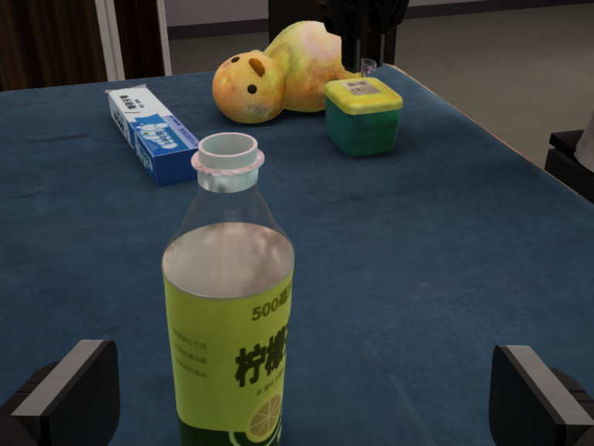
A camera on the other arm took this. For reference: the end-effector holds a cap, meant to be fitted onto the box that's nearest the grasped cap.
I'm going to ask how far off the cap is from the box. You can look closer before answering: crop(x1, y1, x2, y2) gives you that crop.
crop(310, 0, 430, 120)
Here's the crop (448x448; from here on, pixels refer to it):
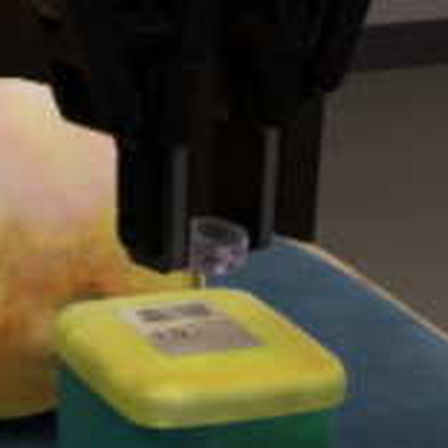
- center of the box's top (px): (195, 329)
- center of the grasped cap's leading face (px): (199, 257)
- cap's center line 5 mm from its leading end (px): (200, 242)
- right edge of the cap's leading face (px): (245, 260)
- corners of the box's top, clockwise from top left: (66, 302), (234, 284), (332, 357), (152, 379)
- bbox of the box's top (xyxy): [66, 284, 332, 379]
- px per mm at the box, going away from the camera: 1.1
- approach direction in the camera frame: [0.00, 0.85, 0.52]
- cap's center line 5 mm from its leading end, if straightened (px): (200, 241)
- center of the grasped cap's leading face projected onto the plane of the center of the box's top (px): (195, 331)

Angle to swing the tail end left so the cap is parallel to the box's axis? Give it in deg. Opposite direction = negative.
2

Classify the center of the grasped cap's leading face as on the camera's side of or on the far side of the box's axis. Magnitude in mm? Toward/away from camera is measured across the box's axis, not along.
Hard to tell from this view: somewhere between 4 mm to the camera's side and 8 mm to the far side. I'd look again from closer, or from another side.

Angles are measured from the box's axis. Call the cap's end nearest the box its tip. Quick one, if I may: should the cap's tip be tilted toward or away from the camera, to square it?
Toward
